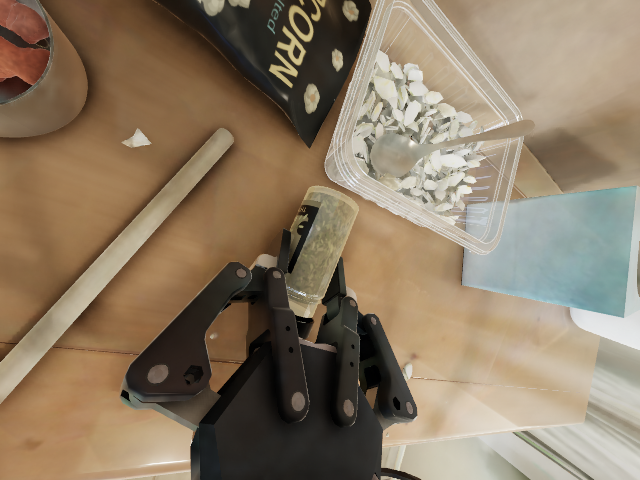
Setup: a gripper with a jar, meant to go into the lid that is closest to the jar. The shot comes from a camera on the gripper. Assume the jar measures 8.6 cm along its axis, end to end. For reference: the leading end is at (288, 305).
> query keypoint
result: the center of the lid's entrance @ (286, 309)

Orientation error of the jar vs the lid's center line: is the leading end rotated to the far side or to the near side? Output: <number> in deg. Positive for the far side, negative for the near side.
+1
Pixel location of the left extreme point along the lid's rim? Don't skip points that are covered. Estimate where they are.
(259, 299)
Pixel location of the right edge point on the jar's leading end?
(313, 315)
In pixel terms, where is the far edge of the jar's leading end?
(290, 301)
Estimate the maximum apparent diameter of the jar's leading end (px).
53
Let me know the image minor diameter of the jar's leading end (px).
11
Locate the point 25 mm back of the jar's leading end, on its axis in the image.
(302, 273)
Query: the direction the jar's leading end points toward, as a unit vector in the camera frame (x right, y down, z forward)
[-0.38, 0.92, -0.12]
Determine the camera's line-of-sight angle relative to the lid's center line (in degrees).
78
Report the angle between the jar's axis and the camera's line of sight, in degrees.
78
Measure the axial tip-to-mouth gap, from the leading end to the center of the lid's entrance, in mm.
4.0
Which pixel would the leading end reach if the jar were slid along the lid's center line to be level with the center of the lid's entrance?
(286, 311)
